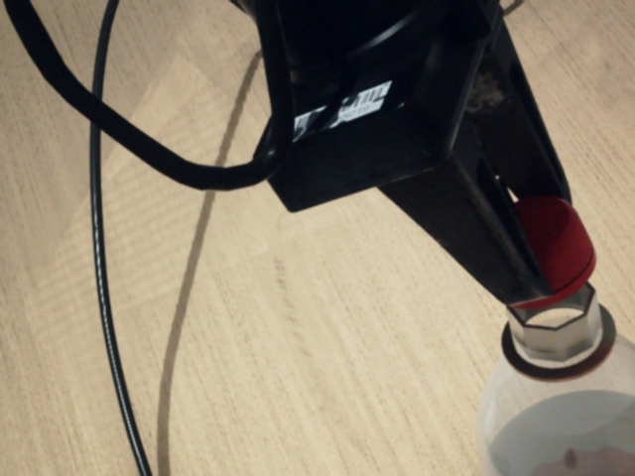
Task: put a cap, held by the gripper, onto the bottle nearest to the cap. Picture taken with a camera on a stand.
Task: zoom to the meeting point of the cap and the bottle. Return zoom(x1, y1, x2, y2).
zoom(445, 170, 635, 360)
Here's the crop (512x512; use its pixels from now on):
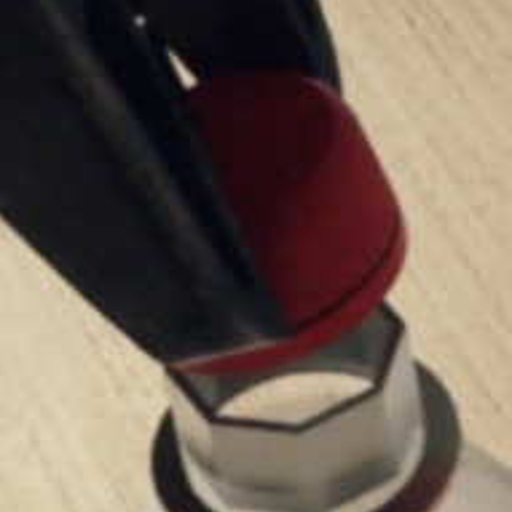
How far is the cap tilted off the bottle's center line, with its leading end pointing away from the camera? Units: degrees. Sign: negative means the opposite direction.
-6.8
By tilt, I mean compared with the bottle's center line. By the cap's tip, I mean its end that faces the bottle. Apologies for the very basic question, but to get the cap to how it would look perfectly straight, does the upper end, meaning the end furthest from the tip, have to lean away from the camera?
No
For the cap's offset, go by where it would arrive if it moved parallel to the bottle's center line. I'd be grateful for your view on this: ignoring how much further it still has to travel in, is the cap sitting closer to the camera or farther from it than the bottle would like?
farther
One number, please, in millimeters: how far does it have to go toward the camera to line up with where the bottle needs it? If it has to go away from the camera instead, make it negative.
+5.9 mm
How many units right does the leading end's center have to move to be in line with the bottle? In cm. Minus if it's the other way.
0.01
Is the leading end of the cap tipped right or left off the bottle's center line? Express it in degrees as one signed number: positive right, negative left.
9.9
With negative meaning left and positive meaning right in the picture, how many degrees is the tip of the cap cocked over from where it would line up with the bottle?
9.9°
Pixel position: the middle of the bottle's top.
(283, 345)
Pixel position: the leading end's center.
(267, 273)
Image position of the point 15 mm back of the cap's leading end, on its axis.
(220, 168)
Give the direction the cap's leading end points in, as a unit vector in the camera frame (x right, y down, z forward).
[0.40, 0.73, 0.55]
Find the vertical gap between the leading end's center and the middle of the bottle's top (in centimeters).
0.51 cm
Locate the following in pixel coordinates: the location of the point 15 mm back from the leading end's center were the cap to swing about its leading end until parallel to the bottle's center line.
(246, 172)
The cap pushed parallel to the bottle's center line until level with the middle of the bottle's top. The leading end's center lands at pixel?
(274, 306)
